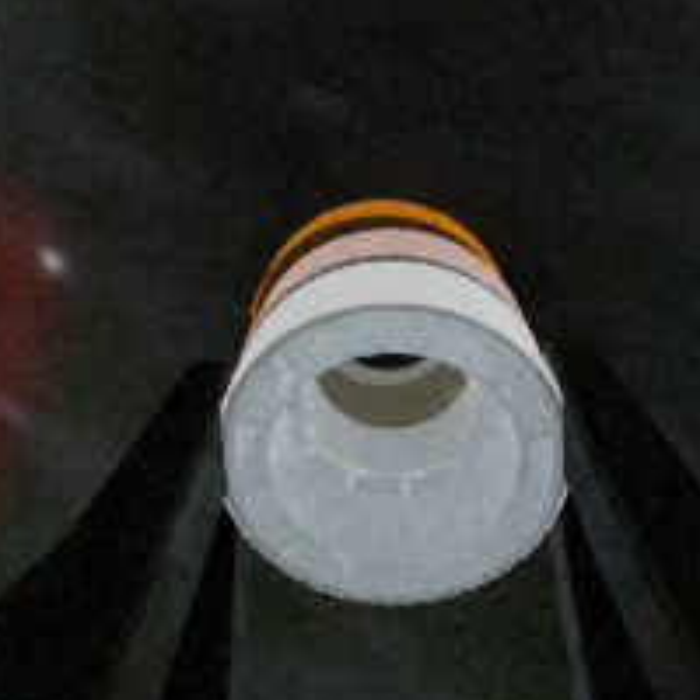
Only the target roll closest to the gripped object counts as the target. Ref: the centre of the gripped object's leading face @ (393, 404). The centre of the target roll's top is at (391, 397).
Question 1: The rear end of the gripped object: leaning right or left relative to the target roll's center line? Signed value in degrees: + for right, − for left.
0

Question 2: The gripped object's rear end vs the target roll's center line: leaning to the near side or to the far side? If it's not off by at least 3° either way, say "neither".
neither

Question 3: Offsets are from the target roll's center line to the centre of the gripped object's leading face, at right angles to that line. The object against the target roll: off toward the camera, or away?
toward the camera

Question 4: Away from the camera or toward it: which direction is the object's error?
Toward the camera.

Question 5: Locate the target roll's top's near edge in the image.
(391, 250)

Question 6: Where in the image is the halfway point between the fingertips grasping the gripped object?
(390, 384)

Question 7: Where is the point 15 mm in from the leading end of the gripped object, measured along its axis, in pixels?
(393, 457)

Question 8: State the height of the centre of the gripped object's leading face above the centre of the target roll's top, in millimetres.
20 mm

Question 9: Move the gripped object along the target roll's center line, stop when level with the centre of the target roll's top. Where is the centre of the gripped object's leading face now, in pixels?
(392, 351)

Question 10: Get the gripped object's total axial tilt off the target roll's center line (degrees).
0°
